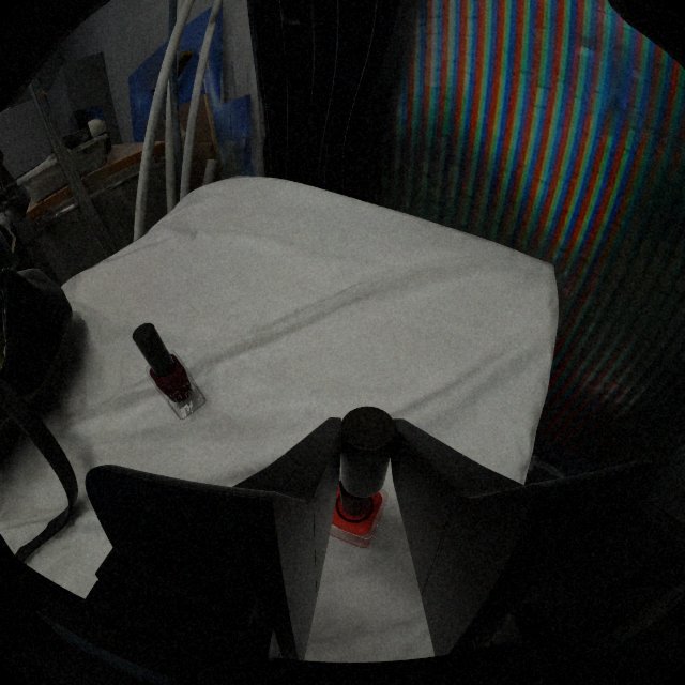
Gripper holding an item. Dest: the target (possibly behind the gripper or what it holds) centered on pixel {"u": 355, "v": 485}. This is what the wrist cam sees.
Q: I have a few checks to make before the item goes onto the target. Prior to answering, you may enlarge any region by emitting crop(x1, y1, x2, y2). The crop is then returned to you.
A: crop(300, 390, 430, 520)
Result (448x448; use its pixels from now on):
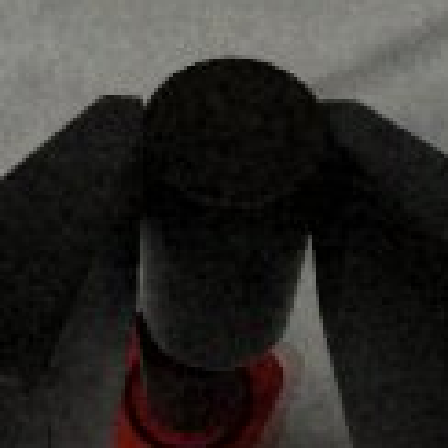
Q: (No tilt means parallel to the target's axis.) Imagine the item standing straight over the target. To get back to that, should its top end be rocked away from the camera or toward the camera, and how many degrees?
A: Toward the camera, 7 degrees.
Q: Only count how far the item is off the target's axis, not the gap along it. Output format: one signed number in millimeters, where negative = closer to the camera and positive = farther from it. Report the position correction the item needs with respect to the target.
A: -1.9
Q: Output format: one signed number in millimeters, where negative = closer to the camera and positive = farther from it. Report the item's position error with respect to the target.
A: 1.9
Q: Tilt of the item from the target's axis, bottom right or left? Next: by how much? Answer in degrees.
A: left, 1 degree
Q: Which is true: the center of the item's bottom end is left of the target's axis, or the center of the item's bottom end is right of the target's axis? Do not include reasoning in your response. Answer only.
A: right
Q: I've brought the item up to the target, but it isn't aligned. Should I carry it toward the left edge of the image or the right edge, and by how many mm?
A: The left edge, 3.0 mm
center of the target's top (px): (189, 327)
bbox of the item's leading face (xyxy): [142, 240, 291, 370]
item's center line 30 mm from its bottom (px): (232, 156)
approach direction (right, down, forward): [0.03, 0.69, 0.72]
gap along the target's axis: 3.6 mm
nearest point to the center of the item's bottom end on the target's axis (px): (189, 317)
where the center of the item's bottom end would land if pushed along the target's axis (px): (216, 313)
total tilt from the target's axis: 7 degrees
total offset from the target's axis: 3.5 mm
